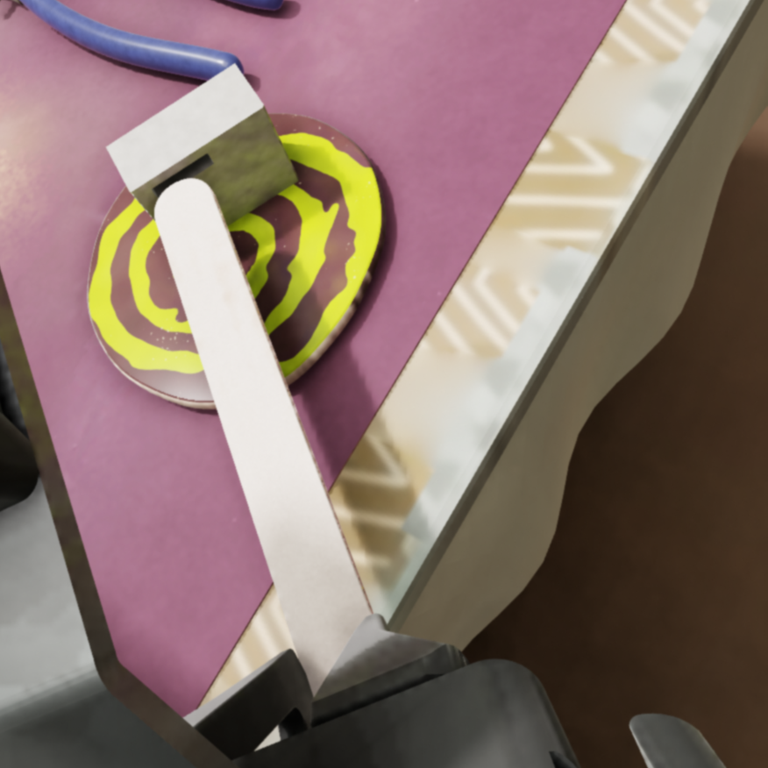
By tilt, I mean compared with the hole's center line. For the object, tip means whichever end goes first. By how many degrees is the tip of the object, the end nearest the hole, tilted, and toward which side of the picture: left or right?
8° to the right

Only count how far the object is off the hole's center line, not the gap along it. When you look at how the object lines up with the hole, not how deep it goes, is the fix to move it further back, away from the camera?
Yes

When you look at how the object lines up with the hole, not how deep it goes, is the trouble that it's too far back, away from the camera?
No

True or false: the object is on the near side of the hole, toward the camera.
True

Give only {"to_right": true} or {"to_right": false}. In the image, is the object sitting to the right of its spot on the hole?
{"to_right": false}

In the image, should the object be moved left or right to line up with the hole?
Right

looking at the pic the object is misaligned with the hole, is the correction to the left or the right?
to the right
